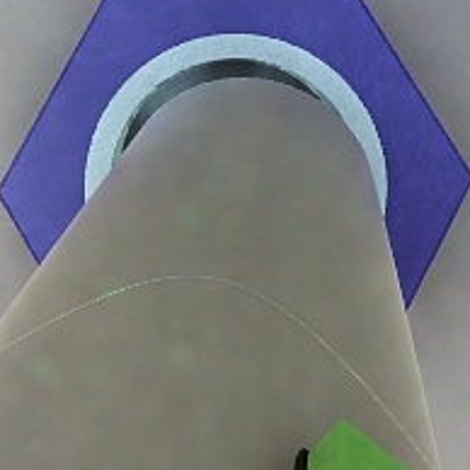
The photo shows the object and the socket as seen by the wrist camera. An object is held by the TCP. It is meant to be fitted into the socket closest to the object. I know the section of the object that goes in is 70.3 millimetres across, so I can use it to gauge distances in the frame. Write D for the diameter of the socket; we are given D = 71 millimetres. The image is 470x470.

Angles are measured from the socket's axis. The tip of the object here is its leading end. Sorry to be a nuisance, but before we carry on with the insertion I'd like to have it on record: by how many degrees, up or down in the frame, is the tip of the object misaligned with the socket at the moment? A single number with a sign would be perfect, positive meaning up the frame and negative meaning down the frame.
+20°
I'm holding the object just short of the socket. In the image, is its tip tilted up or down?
Up
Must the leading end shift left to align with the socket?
Yes
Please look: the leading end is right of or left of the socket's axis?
Right
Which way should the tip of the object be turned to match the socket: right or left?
Left
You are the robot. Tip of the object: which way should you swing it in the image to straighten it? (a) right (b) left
b
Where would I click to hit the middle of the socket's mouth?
[236, 184]
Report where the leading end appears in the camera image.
[248, 193]
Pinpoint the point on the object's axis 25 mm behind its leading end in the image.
[238, 242]
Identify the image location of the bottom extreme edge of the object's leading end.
[253, 303]
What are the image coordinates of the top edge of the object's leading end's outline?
[243, 75]
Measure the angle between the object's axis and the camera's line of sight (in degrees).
28
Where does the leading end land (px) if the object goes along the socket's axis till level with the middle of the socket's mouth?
[246, 187]
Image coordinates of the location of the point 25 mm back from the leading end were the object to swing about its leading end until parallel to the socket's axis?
[252, 207]
